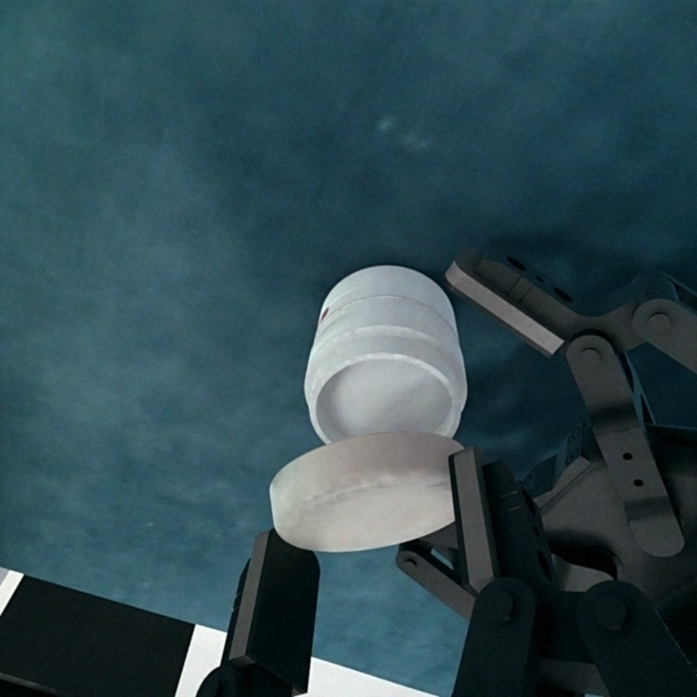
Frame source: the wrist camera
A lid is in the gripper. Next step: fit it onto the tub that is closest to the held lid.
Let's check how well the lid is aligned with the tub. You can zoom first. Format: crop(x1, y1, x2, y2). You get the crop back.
crop(180, 290, 530, 640)
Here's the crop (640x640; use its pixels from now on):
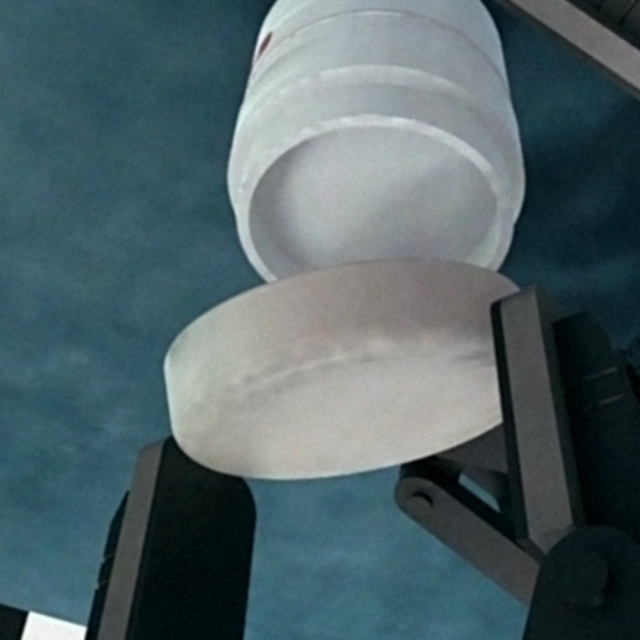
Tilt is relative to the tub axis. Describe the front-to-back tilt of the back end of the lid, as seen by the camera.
Leaning away from the camera
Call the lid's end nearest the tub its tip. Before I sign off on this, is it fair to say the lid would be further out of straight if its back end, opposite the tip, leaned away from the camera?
Yes
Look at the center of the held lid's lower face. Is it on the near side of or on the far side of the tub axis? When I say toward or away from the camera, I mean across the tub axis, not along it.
Far side
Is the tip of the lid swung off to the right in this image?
No.
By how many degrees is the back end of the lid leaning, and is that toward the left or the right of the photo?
13°, toward the right.
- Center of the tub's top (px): [373, 227]
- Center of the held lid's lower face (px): [346, 343]
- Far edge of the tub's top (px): [369, 323]
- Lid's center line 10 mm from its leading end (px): [358, 406]
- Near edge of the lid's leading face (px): [364, 258]
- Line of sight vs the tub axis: 42 degrees
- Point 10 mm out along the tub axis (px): [372, 271]
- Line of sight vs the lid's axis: 68 degrees
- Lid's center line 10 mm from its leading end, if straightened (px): [343, 395]
